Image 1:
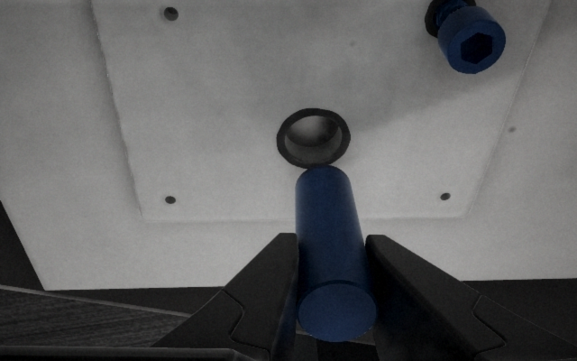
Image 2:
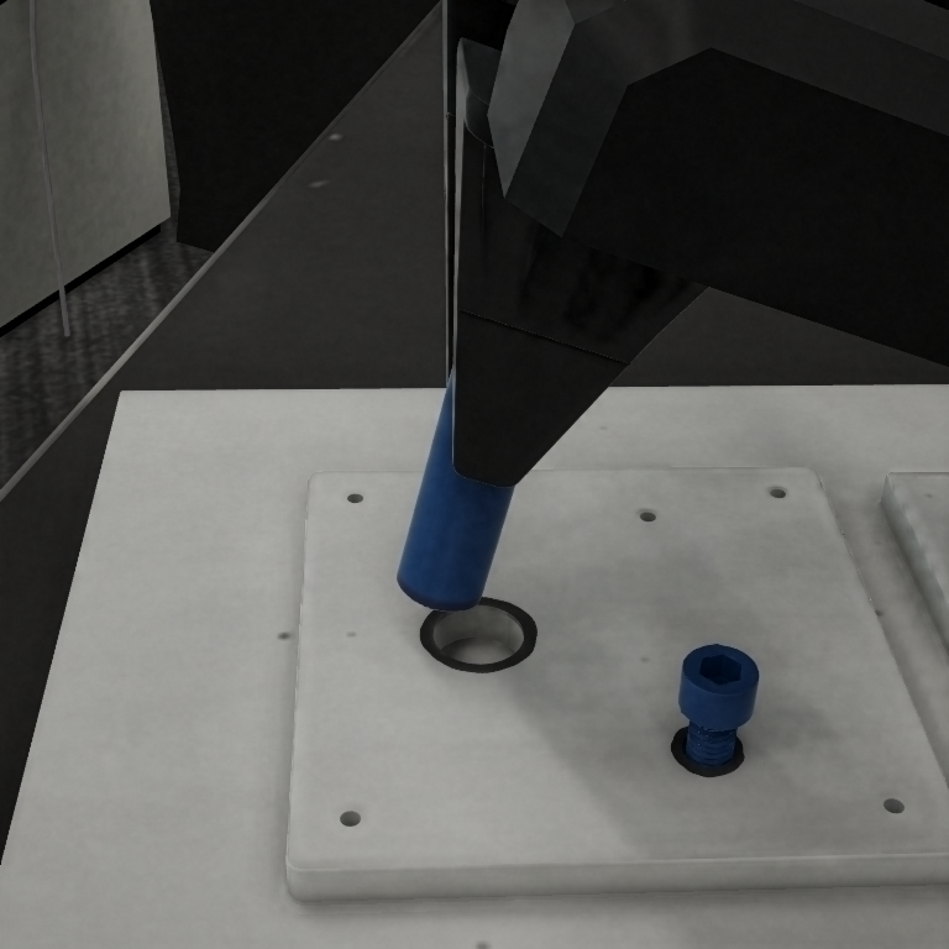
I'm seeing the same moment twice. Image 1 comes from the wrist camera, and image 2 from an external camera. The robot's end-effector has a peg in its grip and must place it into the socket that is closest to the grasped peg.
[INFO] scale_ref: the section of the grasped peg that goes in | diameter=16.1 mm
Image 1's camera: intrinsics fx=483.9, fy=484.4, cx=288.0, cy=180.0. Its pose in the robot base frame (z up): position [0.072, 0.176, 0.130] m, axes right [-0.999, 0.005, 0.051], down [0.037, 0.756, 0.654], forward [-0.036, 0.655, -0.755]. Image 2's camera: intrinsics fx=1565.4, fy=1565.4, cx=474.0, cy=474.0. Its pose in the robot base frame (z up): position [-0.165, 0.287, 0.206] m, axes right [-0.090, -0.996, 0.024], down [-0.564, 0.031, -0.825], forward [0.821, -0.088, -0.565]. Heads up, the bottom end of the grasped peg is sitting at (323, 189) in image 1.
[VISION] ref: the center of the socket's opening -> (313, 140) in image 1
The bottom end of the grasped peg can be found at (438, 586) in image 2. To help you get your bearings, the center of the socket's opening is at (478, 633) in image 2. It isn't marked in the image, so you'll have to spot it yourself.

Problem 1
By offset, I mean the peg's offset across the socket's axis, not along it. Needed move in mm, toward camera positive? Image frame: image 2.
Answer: -2 mm
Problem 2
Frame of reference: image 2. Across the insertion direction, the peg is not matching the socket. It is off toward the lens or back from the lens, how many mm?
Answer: Toward the lens, 2 mm.
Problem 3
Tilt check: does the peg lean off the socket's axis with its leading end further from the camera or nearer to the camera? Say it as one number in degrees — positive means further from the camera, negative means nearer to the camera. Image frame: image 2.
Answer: -5
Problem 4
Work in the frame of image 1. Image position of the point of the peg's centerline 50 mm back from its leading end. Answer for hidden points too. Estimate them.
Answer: (337, 313)
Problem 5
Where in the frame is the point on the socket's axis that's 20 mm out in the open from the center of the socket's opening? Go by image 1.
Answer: (320, 185)
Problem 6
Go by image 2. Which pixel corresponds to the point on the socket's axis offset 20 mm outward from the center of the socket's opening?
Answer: (481, 549)
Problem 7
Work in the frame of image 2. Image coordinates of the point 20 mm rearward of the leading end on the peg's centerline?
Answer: (465, 495)
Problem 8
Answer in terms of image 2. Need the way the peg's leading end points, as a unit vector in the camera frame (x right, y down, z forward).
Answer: [-0.25, 0.84, 0.48]
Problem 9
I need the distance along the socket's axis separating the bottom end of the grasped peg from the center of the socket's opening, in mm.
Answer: 13 mm
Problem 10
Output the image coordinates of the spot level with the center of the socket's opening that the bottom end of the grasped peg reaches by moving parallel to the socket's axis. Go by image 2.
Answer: (438, 641)
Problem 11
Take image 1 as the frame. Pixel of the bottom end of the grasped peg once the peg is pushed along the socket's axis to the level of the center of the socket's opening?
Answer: (318, 160)
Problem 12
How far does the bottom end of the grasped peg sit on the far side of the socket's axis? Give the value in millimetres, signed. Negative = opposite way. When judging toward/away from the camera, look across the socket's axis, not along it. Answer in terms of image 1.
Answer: 8
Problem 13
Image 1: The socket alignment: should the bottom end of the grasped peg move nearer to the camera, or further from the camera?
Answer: nearer
